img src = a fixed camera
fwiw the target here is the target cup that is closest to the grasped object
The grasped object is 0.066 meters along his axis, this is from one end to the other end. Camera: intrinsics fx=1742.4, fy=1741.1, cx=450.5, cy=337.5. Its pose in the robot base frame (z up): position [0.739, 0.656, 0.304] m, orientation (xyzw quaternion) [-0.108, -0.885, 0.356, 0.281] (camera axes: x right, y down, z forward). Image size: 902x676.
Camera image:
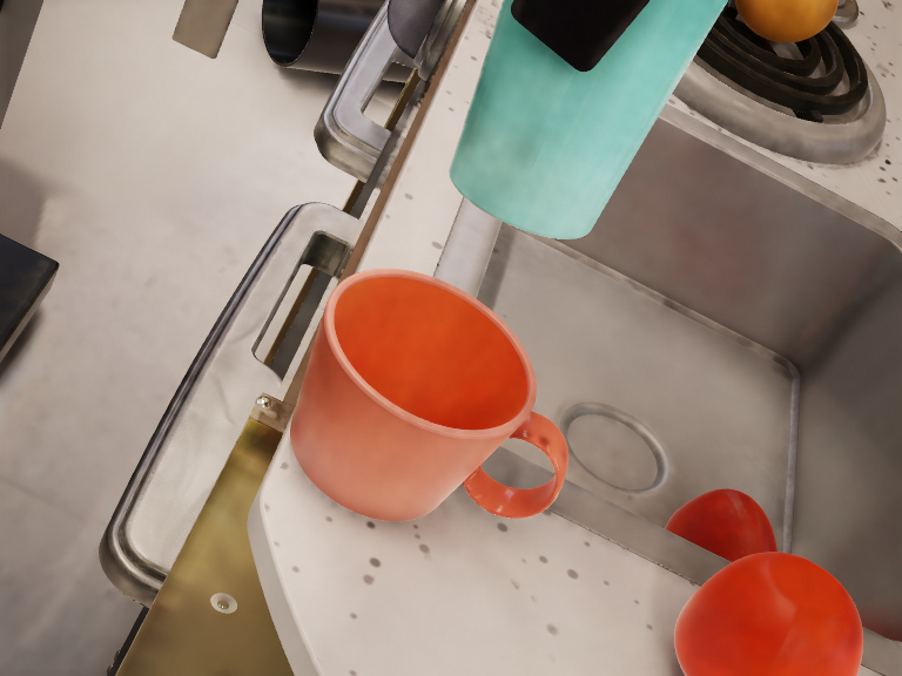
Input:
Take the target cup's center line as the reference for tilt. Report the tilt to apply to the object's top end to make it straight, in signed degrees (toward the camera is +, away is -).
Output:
+11°
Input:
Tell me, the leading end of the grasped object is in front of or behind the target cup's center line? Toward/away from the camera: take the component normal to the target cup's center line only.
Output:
Behind
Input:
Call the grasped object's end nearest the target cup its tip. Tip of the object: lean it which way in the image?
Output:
Left
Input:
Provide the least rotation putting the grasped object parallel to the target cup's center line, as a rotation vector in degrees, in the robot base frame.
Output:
[-12, 3, 0]
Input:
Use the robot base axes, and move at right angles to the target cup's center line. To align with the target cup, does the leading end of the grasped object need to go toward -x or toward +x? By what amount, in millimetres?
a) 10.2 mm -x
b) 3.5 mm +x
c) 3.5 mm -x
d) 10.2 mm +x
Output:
b
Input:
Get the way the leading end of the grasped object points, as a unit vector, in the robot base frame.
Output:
[0.05, 0.21, -0.98]
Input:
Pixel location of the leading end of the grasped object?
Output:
(519, 201)
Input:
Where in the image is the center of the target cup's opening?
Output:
(433, 348)
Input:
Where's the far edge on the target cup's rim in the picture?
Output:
(465, 295)
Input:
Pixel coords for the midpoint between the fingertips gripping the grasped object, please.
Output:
(560, 19)
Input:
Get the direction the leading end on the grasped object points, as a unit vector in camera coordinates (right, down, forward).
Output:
[-0.37, 0.83, 0.42]
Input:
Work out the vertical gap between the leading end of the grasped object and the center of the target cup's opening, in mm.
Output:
46.4 mm
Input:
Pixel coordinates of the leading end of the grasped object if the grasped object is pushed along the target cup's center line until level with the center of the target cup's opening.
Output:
(438, 335)
